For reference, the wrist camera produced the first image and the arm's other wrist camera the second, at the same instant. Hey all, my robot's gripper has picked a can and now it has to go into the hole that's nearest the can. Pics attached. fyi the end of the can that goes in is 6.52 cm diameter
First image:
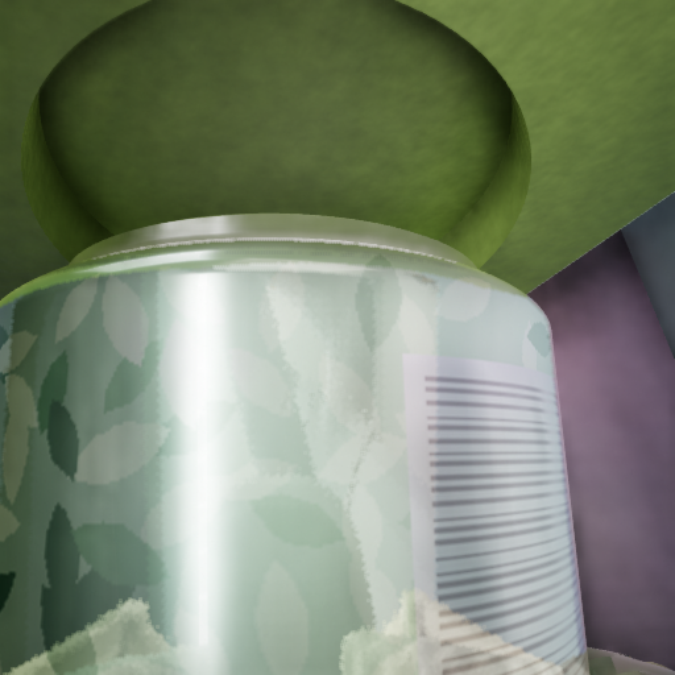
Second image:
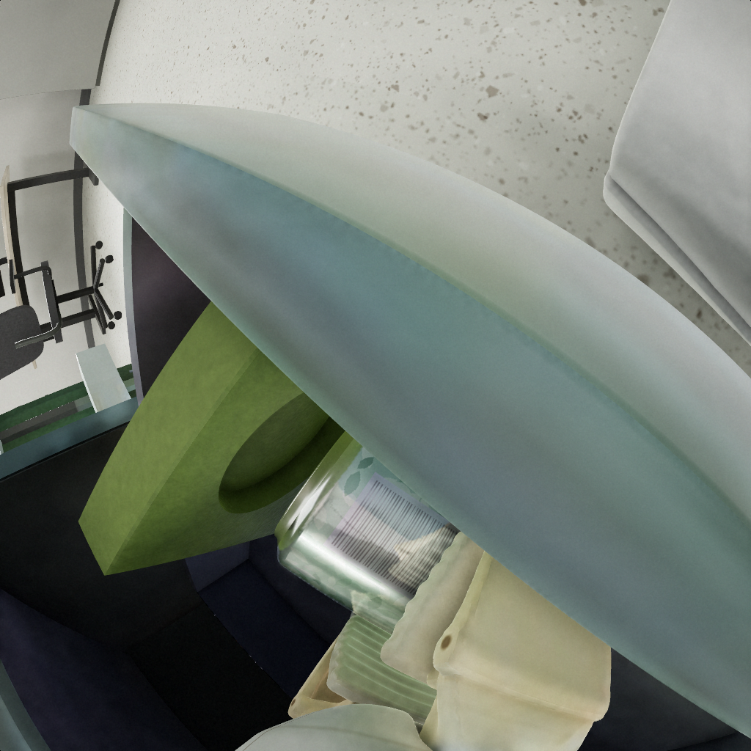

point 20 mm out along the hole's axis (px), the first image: (291, 348)
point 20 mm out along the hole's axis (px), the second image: (333, 490)
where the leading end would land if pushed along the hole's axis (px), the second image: (294, 454)
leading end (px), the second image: (316, 477)

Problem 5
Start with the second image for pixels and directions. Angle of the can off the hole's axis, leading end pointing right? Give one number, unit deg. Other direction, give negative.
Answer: -10

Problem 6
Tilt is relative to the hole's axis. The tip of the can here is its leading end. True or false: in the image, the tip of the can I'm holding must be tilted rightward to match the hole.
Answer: True
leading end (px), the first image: (280, 294)
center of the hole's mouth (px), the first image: (287, 223)
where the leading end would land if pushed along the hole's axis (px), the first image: (278, 223)
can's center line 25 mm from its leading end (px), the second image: (374, 517)

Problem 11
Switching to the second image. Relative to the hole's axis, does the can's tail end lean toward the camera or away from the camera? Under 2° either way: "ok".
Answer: away

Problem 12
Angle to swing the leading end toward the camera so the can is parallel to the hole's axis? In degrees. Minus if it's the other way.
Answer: -13
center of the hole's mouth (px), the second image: (295, 451)

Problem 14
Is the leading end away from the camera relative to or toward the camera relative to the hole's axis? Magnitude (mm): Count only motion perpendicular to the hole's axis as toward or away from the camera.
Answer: 0.8 mm away
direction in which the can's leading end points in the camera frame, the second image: [-0.82, -0.57, 0.09]
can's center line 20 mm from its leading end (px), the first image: (280, 449)

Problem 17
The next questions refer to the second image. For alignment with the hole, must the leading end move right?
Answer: yes

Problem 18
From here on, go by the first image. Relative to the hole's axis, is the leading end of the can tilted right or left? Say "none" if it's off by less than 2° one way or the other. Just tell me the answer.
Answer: none
